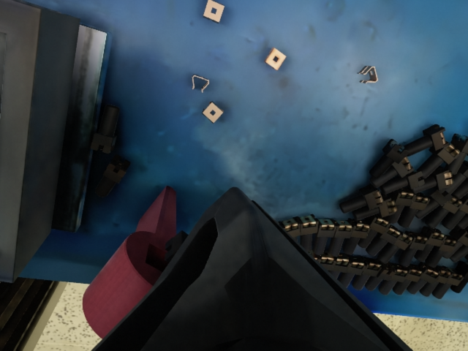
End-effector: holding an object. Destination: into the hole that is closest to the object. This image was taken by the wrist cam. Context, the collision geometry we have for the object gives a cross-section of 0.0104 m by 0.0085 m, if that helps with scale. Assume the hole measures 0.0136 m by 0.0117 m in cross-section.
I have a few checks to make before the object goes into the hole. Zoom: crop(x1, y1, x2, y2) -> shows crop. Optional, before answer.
crop(100, 220, 210, 330)
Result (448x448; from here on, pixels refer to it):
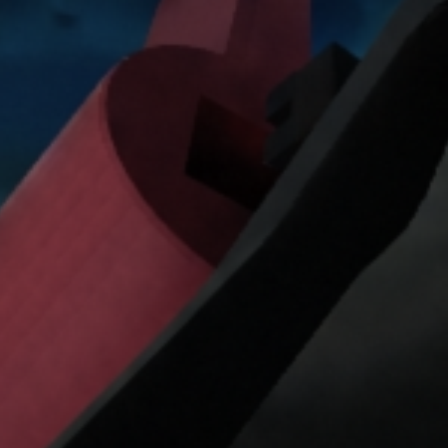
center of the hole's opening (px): (260, 170)
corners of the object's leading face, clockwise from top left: (265, 95), (356, 157), (359, 230), (262, 167)
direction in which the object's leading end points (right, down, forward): [-0.74, 0.64, 0.22]
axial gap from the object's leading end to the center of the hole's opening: 5 mm
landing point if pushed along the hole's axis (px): (274, 206)
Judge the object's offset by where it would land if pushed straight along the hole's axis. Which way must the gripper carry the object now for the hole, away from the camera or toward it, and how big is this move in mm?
Away from the camera, 3 mm.
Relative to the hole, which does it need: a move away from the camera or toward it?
away
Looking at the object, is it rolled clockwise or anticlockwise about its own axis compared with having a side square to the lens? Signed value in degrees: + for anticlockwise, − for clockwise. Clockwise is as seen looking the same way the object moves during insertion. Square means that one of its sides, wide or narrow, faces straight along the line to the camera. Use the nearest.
33
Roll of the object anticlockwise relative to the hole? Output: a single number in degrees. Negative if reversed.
6
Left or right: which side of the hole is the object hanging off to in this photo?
right
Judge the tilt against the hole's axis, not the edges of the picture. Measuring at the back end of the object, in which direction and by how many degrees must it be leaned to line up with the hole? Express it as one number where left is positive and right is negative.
+9°
